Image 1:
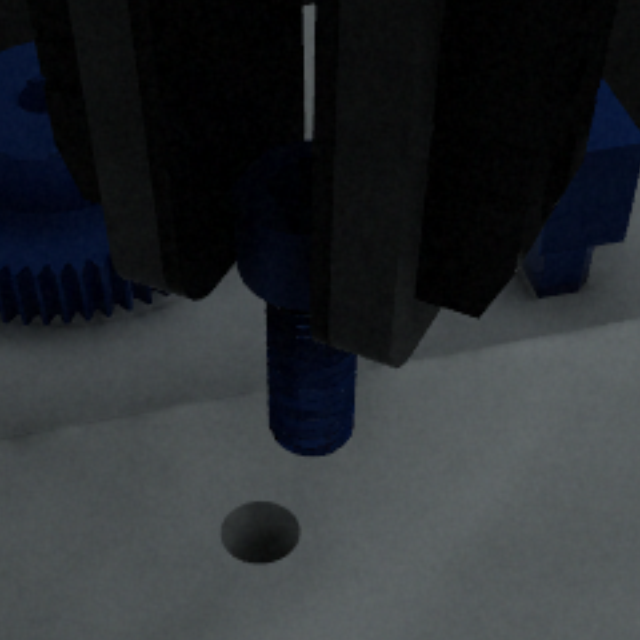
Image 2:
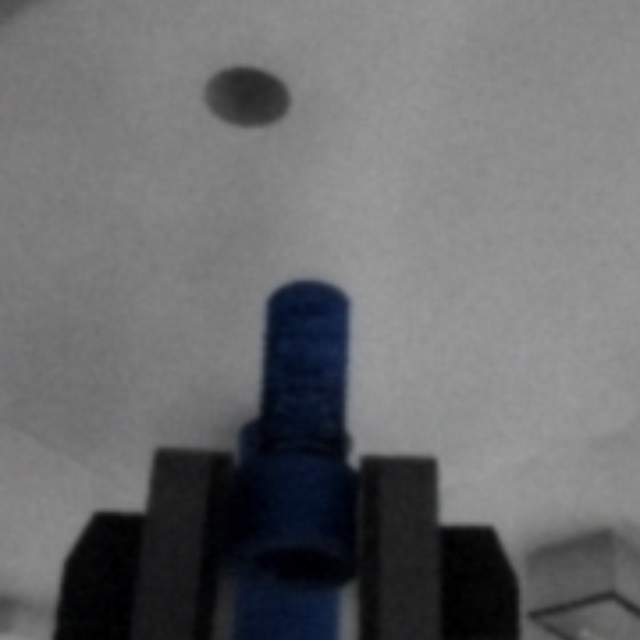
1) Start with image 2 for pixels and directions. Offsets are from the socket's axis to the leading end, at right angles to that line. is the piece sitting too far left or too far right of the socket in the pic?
too far right

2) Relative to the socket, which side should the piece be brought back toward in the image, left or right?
Left

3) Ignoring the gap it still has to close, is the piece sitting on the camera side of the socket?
No
